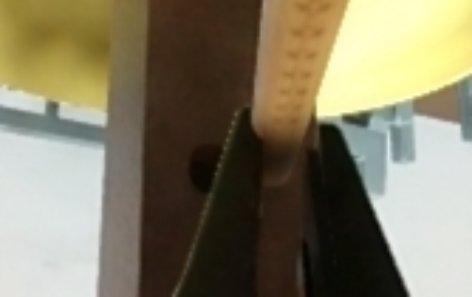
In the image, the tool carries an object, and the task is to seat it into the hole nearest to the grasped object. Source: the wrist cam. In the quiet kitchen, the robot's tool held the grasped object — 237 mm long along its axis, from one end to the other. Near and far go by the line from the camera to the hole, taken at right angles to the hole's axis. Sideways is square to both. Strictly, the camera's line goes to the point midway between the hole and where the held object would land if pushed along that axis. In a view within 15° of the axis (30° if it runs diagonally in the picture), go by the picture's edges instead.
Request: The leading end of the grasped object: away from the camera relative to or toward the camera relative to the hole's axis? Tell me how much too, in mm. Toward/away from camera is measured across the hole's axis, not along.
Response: Away, 1 mm
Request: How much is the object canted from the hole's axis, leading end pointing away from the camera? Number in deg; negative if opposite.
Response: 17.7
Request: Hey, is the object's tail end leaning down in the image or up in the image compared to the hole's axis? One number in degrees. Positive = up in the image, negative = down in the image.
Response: 10.6
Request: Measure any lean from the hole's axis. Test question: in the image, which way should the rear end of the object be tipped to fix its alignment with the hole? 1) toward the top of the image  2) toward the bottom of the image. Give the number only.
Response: 2
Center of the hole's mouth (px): x=212, y=168
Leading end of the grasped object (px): x=269, y=166
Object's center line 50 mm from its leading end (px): x=291, y=63
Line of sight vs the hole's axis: 23.5 deg
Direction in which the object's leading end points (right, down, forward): [-0.06, 0.42, 0.91]
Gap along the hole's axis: 18 mm
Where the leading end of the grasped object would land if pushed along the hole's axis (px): x=231, y=187
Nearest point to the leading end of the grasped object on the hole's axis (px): x=248, y=145
